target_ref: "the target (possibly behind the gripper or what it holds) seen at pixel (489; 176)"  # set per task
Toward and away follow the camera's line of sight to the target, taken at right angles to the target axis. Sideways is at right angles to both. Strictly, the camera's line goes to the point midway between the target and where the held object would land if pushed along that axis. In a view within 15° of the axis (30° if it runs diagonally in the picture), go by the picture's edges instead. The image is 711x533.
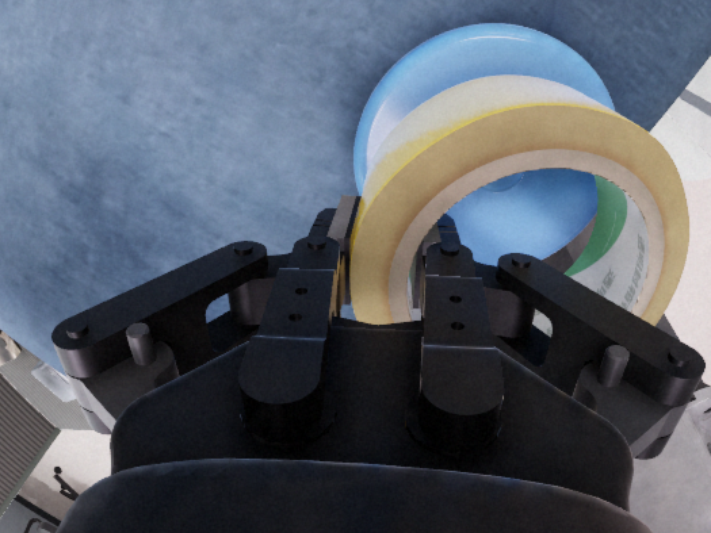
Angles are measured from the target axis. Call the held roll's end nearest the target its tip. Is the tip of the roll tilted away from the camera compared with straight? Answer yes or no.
yes
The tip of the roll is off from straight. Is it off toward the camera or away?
away
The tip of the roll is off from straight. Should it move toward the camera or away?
toward
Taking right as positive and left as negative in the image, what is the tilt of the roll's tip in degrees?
-2.6°
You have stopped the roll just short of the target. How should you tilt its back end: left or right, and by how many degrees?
Left, 2.6°
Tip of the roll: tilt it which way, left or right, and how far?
2.6° to the right
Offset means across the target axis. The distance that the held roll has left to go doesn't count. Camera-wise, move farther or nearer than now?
Nearer
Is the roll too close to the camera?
No.
